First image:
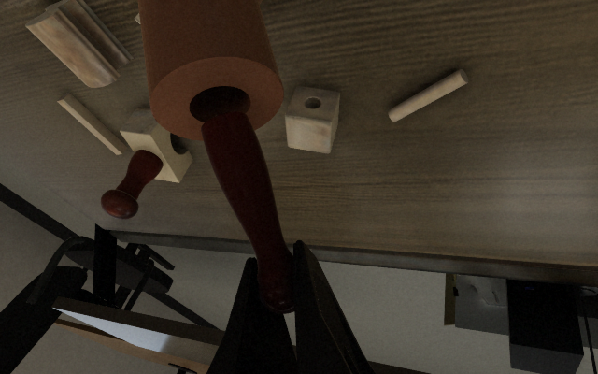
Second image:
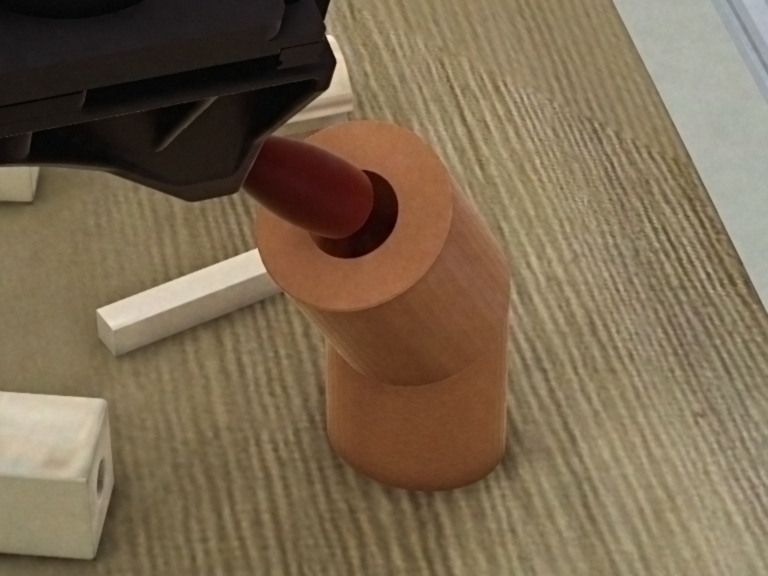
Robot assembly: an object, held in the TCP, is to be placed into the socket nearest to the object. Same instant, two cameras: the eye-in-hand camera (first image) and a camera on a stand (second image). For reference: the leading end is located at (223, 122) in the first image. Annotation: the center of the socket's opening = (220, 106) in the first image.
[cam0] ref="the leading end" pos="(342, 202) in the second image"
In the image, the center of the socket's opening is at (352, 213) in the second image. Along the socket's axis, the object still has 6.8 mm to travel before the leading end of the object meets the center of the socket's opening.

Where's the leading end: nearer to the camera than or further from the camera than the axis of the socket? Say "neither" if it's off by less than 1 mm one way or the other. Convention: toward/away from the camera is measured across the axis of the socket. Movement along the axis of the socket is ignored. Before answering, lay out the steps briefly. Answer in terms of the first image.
The first image: leading end at (223, 122), socket at (220, 106)
The second image: leading end at (342, 202), socket at (352, 213)
Let g be the gap along the axis, d the offset away from the first image's camera, and s the offset to the right in the first image
s ≈ 0.0 mm
In the first image it looks 5.7 mm out along the axis: 0.81 g + 0.59 d = 5.7
In the second image it looks -0.2 mm across the axis (right is positive): -0.72 d - 0.69 s = -0.2
Solving: g = 6.8 mm, d = 0.3 mm
=> neither

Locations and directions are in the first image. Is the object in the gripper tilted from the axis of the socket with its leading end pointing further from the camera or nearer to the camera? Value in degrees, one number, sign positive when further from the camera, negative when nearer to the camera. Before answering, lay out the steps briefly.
If it were straight, the object would be seen about 56° from end-on
It's seen about 69° from end-on
Its rear end leans 69 - 56 = 13° further from the camera, so its leading end points nearer to the camera
=> -13

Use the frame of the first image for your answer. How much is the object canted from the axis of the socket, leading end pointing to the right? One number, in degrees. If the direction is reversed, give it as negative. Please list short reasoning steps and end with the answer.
Leading end at (223, 122)
50 mm back along its center line: (270, 251)
If it were straight, that would be at (251, 253)
The difference has a component of 20.0 px to the right
At about 3.04 px/mm, that's 20.0 / 3.04 = 6.6 mm
Its rear end leans asin(6.6 / 50) = 8° that way, so its leading end points to the left
=> -8
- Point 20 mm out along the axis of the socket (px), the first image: (230, 152)
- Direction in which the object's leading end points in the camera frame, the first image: [-0.35, -0.93, 0.13]
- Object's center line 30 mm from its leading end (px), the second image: (273, 169)
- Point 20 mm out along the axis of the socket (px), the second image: (326, 181)
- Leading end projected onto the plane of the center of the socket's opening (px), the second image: (350, 213)
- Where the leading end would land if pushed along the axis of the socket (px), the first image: (220, 106)

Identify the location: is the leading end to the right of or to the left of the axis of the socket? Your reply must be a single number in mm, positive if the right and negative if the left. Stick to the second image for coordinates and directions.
-0.4
